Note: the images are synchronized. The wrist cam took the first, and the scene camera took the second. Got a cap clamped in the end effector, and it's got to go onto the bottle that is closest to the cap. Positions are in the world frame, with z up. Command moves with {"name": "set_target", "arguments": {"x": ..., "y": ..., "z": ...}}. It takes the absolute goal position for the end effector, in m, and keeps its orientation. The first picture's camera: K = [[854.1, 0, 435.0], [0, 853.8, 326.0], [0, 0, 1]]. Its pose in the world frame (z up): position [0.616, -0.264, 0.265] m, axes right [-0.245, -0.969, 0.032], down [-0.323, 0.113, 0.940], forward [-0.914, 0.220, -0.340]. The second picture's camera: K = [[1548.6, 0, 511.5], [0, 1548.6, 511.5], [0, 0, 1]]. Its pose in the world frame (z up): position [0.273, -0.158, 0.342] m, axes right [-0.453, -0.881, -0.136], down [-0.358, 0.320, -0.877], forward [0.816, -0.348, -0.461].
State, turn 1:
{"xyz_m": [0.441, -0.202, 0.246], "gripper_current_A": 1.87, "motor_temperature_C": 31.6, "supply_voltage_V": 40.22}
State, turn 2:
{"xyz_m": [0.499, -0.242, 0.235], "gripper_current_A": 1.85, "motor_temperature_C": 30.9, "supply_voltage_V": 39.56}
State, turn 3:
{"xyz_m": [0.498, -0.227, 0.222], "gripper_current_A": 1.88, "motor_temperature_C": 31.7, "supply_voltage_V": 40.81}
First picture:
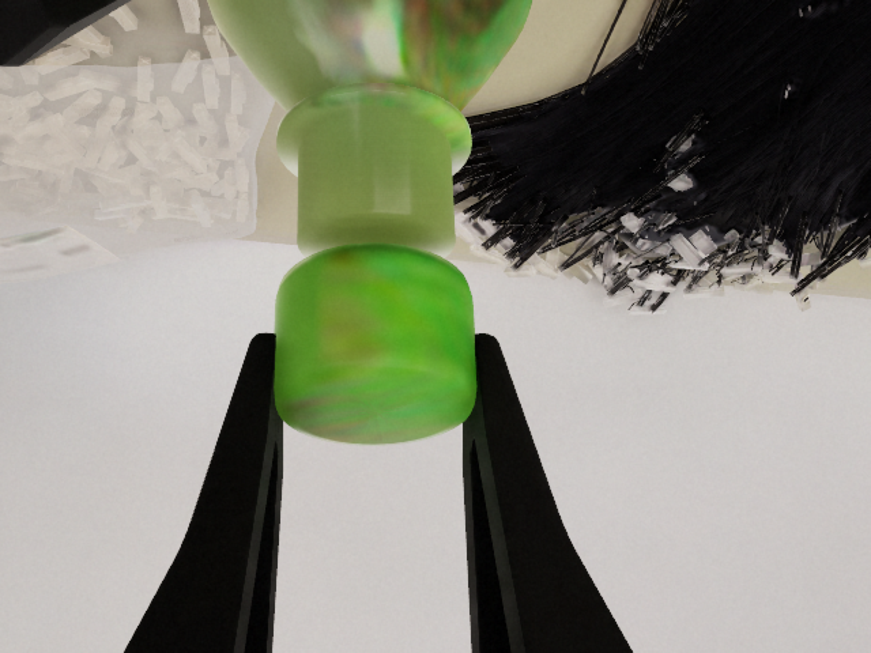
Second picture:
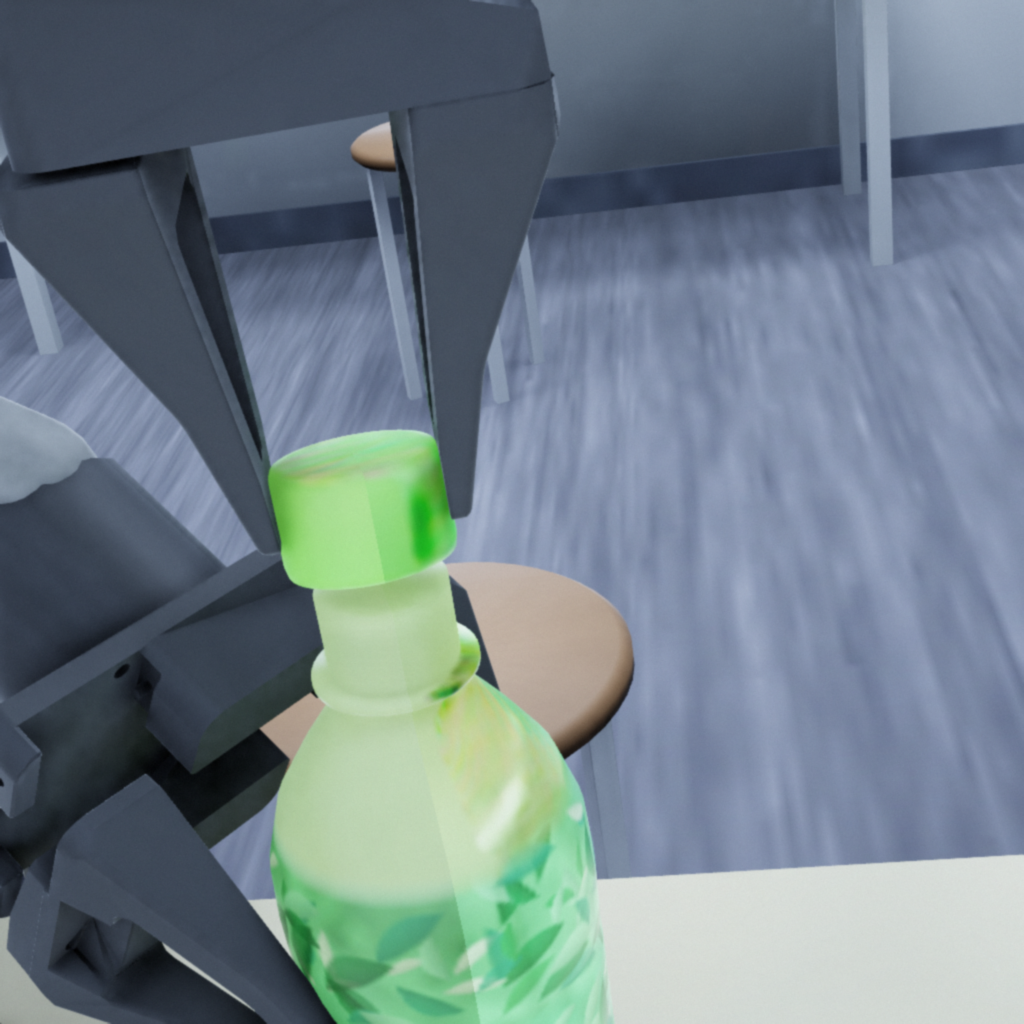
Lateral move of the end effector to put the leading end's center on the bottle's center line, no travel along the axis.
{"name": "set_target", "arguments": {"x": 0.501, "y": -0.229, "z": 0.222}}
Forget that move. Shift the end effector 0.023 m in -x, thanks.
{"name": "set_target", "arguments": {"x": 0.475, "y": -0.227, "z": 0.222}}
